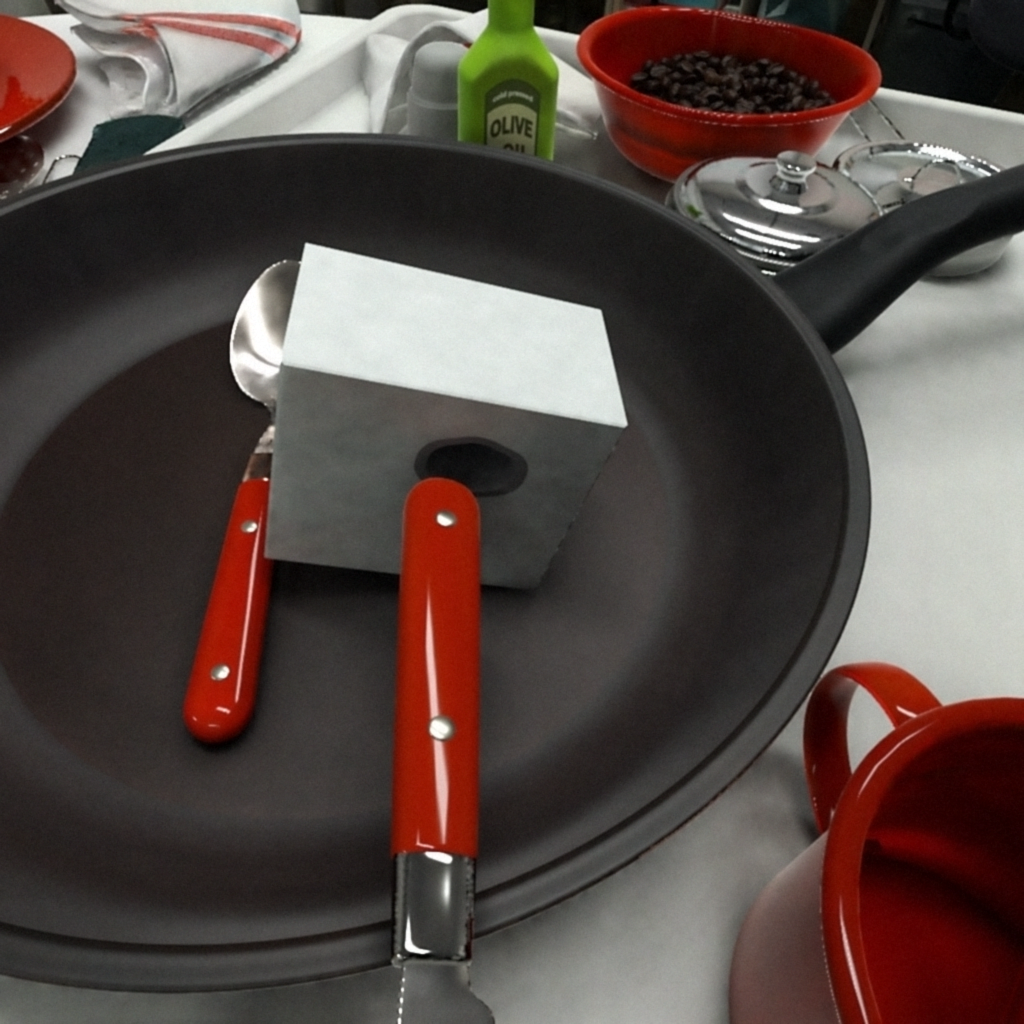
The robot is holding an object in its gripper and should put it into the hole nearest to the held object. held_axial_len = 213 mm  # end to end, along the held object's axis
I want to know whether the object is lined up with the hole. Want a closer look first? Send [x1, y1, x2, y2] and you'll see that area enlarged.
[210, 410, 690, 890]
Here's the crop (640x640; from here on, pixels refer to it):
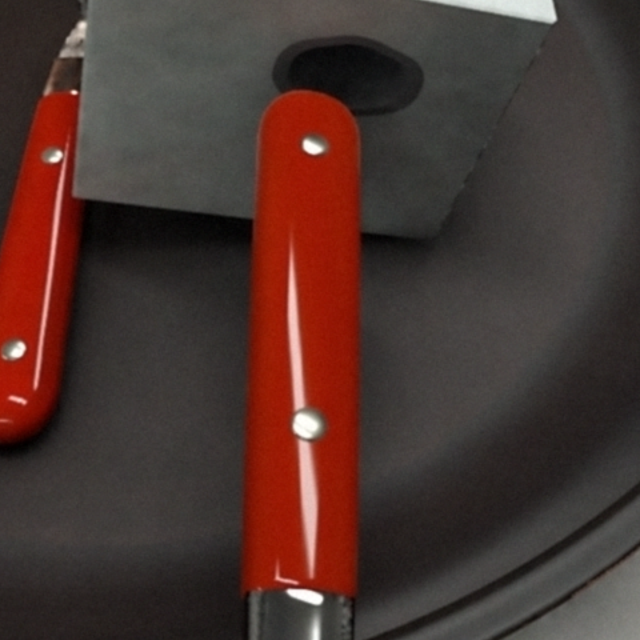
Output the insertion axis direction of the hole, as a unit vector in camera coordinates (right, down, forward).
[-0.06, -0.76, 0.64]
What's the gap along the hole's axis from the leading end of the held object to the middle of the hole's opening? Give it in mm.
10 mm
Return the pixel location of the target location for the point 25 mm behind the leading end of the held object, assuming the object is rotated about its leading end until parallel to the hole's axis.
(310, 212)
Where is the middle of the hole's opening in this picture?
(348, 78)
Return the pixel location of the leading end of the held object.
(310, 99)
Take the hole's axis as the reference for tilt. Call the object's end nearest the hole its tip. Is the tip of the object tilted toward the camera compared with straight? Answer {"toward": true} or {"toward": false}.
{"toward": false}
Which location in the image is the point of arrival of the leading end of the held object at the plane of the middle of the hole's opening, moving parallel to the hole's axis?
(310, 59)
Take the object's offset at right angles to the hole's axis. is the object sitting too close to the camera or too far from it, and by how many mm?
too close to the camera, 5 mm
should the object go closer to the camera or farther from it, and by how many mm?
farther from the camera, 5 mm
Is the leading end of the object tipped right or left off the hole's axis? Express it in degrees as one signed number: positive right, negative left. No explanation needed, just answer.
1
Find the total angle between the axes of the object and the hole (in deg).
5
